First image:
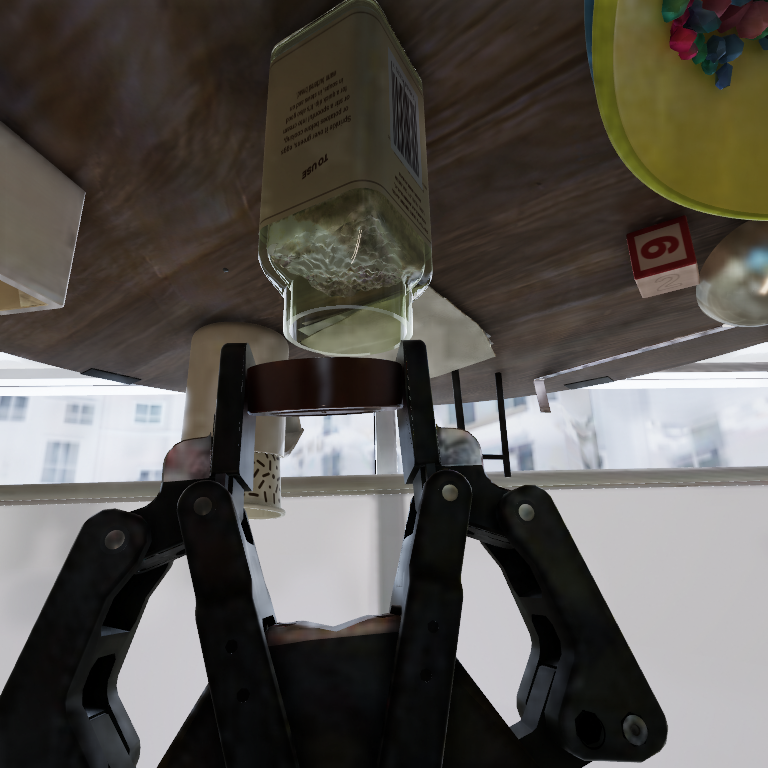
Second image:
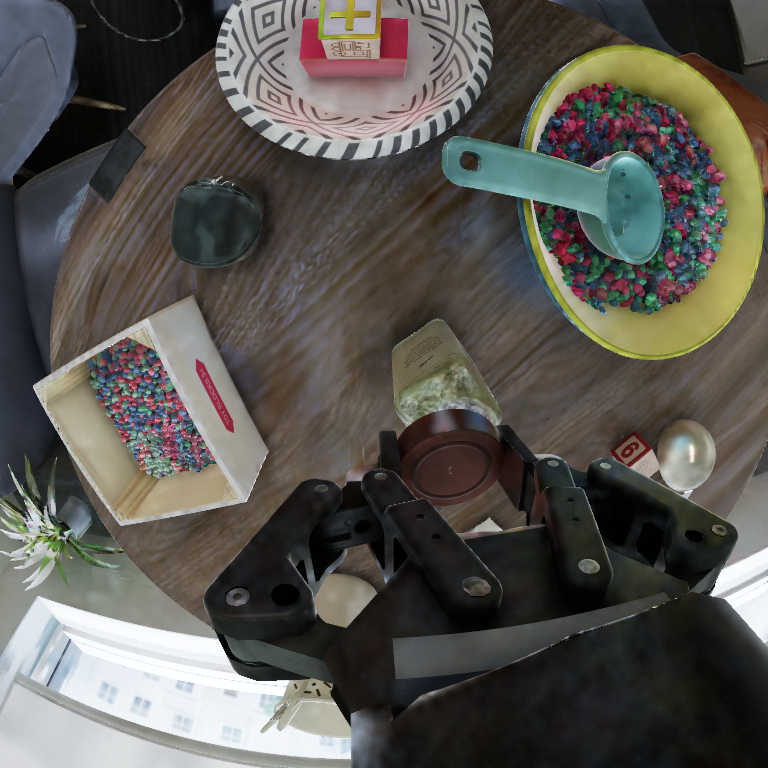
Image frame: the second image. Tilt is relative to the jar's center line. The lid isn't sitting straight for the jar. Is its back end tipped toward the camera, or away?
Away
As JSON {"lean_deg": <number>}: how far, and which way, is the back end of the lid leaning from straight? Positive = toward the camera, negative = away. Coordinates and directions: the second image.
{"lean_deg": -11.3}
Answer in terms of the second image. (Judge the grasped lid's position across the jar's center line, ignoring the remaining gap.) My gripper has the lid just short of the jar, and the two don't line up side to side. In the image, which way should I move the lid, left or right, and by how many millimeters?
Right, 6.5 mm
